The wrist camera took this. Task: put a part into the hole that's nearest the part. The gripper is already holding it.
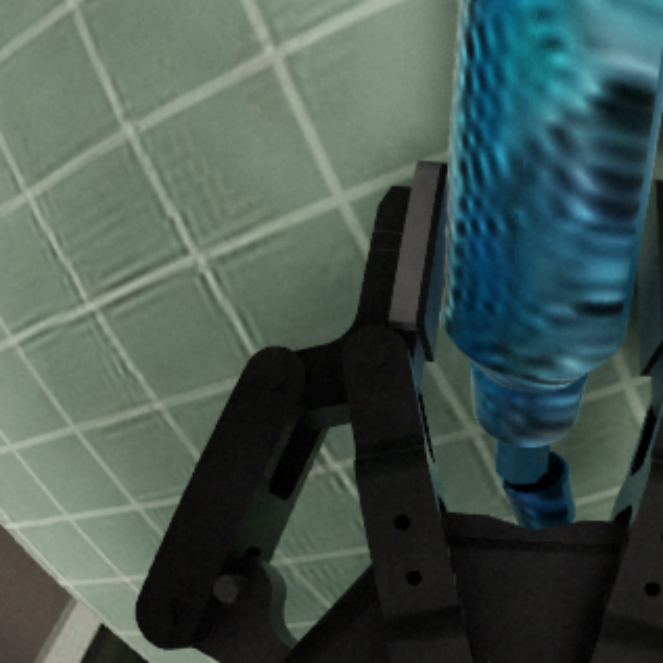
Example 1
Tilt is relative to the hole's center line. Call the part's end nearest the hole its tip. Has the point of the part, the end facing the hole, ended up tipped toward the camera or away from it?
Away from it

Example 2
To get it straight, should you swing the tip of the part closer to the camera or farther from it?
closer
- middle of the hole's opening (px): [533, 470]
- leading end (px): [520, 464]
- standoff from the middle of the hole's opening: 3.1 mm
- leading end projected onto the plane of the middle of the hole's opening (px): [522, 472]
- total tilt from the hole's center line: 16.2°
